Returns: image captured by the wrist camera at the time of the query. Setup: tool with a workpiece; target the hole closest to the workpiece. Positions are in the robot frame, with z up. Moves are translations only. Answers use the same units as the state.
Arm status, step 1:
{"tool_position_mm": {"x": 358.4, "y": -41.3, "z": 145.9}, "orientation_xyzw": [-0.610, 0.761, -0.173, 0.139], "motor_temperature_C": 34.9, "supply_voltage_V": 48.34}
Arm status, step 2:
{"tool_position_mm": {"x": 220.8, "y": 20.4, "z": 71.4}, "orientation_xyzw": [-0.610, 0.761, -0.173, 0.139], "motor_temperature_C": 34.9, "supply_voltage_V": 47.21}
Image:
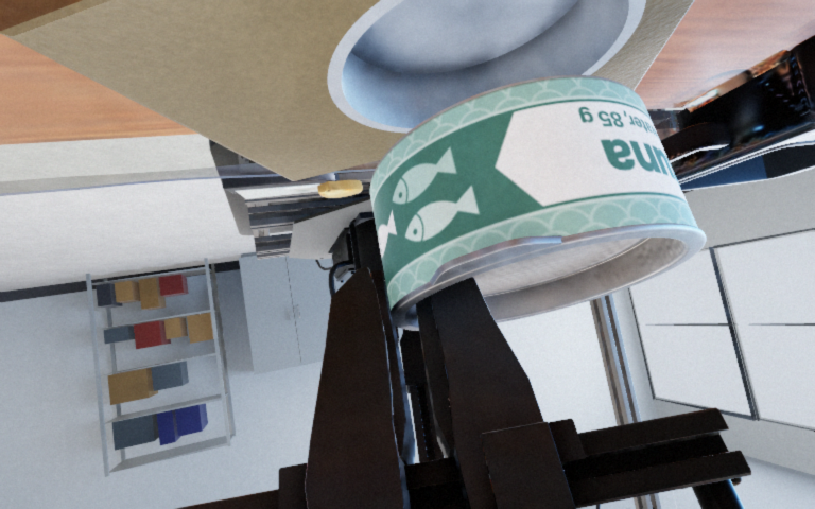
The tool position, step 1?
{"x": 358.4, "y": -41.3, "z": 145.9}

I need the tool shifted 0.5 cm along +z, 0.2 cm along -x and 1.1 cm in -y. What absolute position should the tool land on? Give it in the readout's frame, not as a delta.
{"x": 218.8, "y": 9.4, "z": 76.4}
